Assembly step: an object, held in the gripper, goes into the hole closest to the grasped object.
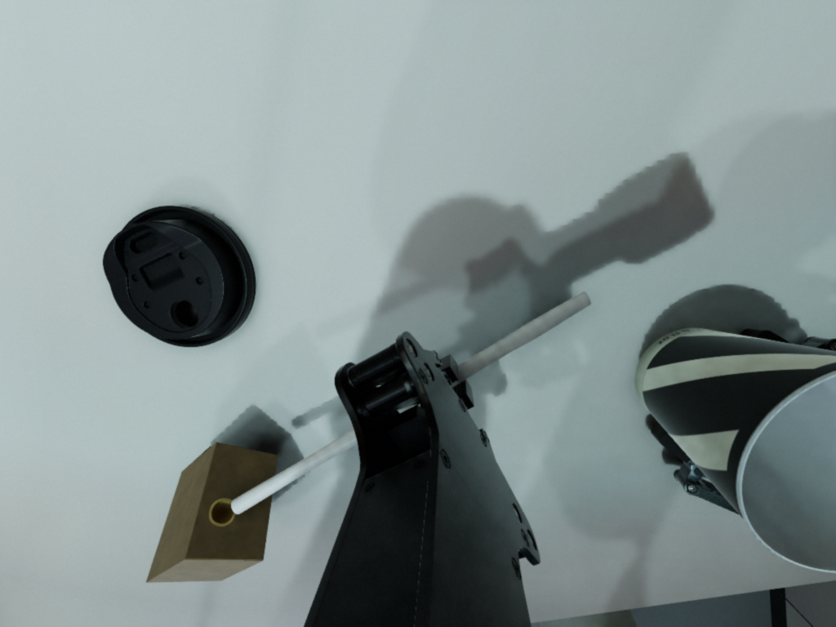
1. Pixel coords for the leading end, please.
(236, 506)

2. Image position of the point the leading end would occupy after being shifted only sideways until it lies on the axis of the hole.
(236, 502)

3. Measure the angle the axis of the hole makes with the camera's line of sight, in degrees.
26.5 degrees

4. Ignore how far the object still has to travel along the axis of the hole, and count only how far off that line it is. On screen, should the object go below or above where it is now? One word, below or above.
above

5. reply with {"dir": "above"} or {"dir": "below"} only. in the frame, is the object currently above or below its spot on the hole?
{"dir": "below"}

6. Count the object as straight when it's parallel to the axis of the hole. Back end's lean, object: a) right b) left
a

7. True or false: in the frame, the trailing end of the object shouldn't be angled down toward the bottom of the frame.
False

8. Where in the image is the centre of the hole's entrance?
(223, 511)

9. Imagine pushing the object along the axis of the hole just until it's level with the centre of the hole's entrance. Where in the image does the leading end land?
(222, 515)

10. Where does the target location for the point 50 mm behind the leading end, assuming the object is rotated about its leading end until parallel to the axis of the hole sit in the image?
(290, 471)

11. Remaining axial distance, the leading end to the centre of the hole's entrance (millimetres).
14.9 mm

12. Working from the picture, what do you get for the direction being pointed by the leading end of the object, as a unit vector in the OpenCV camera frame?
[-0.86, 0.52, 0.02]
